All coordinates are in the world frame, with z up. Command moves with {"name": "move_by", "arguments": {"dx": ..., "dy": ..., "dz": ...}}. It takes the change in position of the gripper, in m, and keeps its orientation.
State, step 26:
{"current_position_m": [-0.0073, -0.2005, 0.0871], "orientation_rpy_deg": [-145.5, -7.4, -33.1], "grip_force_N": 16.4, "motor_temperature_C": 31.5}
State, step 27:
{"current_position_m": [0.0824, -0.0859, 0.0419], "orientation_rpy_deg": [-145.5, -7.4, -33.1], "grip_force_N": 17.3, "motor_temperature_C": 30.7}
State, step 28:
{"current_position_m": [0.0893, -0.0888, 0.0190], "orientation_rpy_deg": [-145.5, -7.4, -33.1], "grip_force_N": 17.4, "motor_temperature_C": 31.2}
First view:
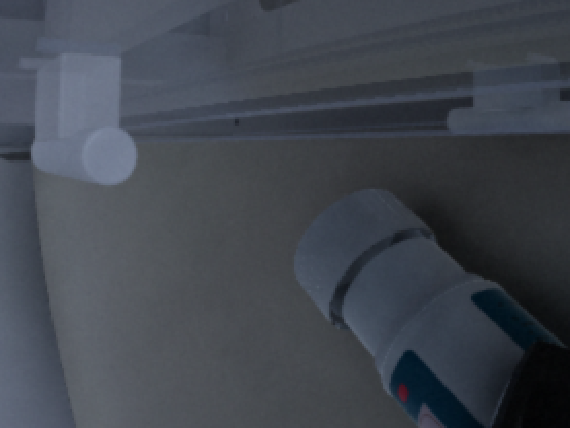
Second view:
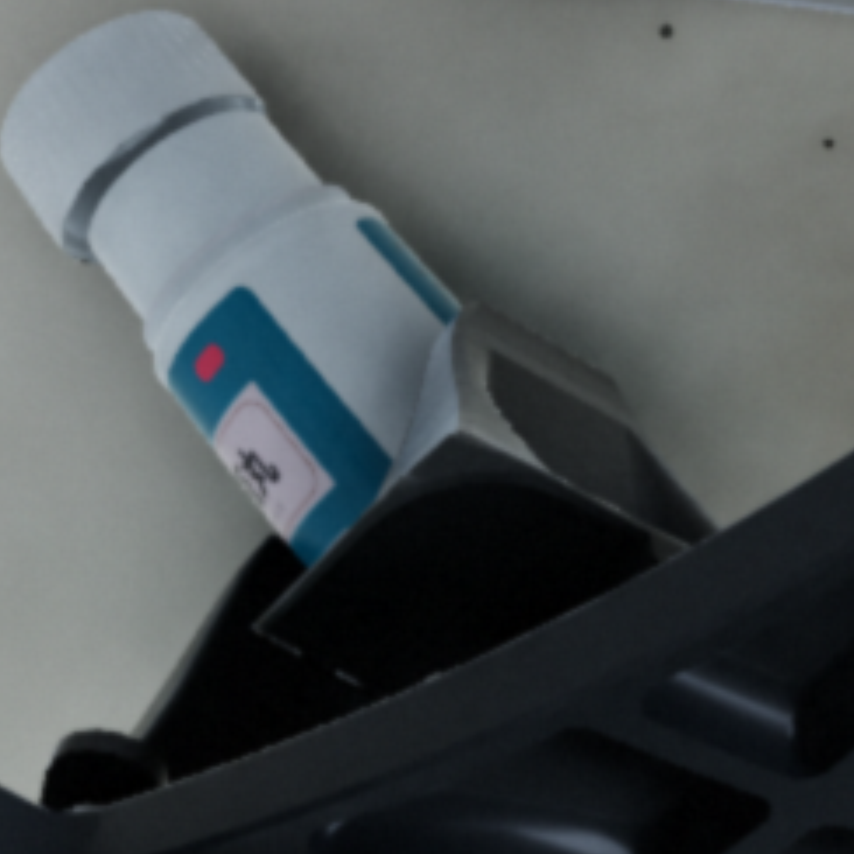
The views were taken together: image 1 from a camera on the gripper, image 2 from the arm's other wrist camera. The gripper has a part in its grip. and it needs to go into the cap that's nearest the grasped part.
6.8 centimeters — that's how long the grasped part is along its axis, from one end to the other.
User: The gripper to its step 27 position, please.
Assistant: {"name": "move_by", "arguments": {"dx": -0.0069, "dy": 0.0029, "dz": 0.0229}}

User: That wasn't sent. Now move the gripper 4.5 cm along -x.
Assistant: {"name": "move_by", "arguments": {"dx": -0.0450, "dy": 0.0000, "dz": 0.0000}}

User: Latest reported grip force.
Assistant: 17.4 N
